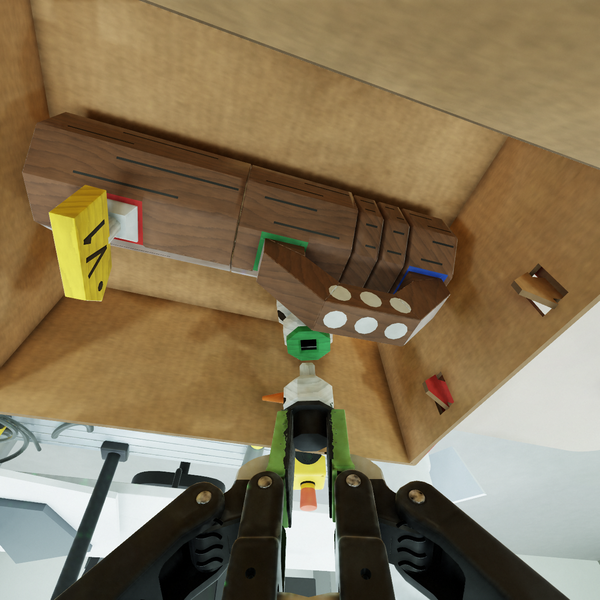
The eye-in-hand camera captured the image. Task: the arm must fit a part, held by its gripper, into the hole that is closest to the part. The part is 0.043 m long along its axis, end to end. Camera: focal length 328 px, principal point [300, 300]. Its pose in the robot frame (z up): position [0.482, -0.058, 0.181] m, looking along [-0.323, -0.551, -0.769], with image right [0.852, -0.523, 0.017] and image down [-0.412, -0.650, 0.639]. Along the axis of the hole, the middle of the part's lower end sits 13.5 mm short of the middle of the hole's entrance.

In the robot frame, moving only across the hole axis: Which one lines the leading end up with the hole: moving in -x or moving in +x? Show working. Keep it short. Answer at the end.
Move right ≈ 1.3 mm, along [0.88, -0.48, 0.00]
Move away from the camera ≈ -0.4 mm, along [-0.48, -0.88, 0.00]
x: 1.3 × 0.88 + -0.4 × -0.48 = 1.3 mm
So: +x
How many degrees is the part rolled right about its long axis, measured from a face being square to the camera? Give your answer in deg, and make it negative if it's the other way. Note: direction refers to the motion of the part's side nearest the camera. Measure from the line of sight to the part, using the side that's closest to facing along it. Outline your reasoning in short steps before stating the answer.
Across its leading end, its midline runs from [301, 365] to [313, 365]
Square to the camera, that would run from [301, 365] to [313, 365]
So it's rolled about 0°
So: 0
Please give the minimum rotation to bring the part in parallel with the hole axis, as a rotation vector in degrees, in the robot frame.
[-1, 1, 0]
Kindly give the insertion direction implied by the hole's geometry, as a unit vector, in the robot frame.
[0.00, 0.00, -1.00]
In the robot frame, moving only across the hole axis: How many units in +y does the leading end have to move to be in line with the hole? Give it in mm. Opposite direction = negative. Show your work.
Move right ≈ 1.3 mm, along [0.88, -0.48, 0.00]
Move away from the camera ≈ -0.4 mm, along [-0.48, -0.88, 0.00]
y: 1.3 × -0.48 + -0.4 × -0.88 = -0.3 mm
So: -0.3
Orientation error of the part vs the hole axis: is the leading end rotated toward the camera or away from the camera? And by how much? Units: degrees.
1° toward
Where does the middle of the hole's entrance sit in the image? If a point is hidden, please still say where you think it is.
[308, 346]
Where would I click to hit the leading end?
[307, 365]
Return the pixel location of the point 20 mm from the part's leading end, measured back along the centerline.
[308, 397]
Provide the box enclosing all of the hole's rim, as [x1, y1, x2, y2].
[299, 339, 317, 352]
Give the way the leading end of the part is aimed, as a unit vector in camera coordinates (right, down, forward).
[-0.01, -0.65, 0.76]
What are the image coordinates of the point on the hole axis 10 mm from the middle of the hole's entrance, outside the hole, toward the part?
[309, 359]
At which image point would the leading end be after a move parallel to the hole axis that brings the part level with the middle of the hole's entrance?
[306, 347]
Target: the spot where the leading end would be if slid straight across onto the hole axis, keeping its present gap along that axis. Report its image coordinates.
[309, 365]
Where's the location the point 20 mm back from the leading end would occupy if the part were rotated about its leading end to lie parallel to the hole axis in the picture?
[308, 397]
